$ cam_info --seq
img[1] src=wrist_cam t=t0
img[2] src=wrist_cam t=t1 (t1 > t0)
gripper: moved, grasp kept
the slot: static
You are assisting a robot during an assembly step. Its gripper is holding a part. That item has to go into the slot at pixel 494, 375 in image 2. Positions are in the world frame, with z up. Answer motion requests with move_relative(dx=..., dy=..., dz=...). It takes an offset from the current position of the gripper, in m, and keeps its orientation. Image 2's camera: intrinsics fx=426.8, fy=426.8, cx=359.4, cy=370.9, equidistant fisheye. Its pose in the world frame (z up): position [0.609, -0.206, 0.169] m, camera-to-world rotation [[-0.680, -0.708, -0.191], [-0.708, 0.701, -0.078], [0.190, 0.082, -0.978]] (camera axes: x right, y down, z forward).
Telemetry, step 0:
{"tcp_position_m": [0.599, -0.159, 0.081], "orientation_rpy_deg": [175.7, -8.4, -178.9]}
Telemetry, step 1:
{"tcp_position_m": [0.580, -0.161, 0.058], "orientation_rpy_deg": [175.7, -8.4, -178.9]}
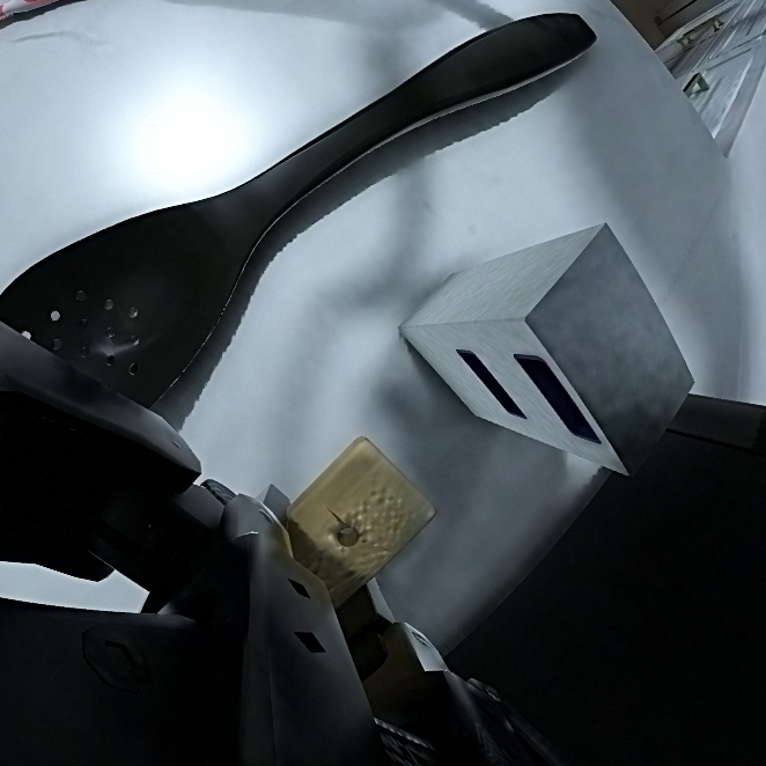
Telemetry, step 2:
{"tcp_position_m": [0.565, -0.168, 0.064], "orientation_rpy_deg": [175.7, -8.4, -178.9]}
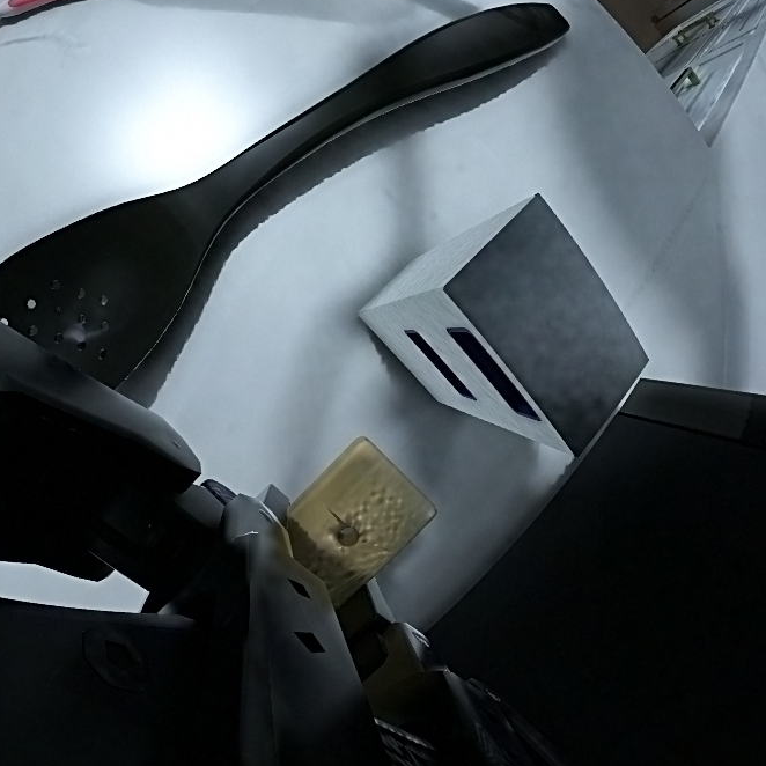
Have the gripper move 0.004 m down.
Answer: move_relative(dx=0.000, dy=0.000, dz=-0.004)

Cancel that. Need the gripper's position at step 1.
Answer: [0.580, -0.161, 0.058]
